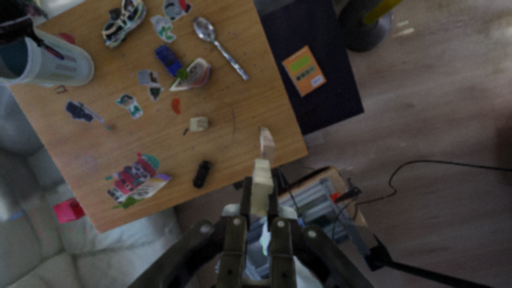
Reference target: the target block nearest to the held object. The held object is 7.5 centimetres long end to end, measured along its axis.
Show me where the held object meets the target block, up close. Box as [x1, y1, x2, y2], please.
[210, 120, 310, 220]
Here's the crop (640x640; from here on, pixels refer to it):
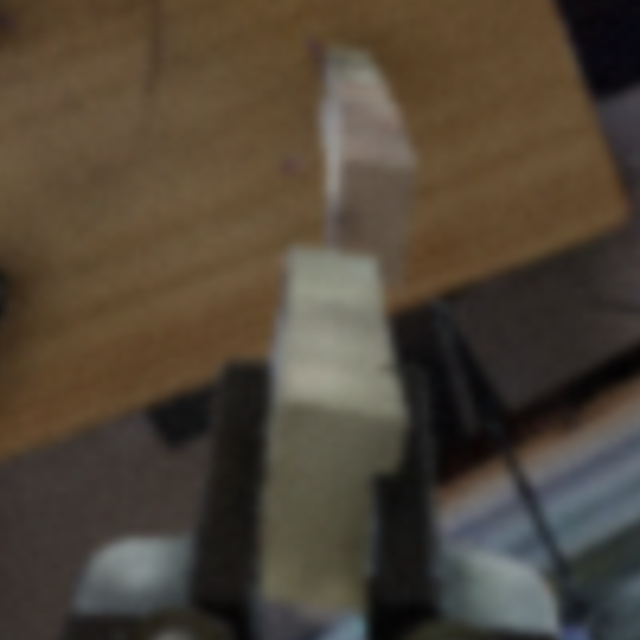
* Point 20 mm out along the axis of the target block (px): (376, 254)
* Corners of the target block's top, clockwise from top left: (339, 159), (418, 167), (403, 292), (326, 284)
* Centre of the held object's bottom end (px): (320, 318)
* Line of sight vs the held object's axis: 17°
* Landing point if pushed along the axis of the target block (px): (321, 278)
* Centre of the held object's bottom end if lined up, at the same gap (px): (377, 261)
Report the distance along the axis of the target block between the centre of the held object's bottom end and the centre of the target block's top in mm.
Can't tell exactly when looking along the axis: about 3 to 28 mm. A look from the side would settle it.
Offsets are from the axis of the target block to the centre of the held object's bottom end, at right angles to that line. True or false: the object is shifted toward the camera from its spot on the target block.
False
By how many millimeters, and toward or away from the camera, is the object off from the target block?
9.8 mm away from the camera.
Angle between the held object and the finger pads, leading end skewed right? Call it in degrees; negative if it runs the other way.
-1
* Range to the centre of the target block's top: 23.8 cm
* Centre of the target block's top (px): (372, 226)
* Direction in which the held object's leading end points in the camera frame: [0.02, -0.17, 0.99]
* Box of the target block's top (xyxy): [326, 159, 418, 292]
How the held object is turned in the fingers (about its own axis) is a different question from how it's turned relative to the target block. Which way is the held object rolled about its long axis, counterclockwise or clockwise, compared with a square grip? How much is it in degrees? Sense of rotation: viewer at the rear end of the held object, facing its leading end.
7° clockwise
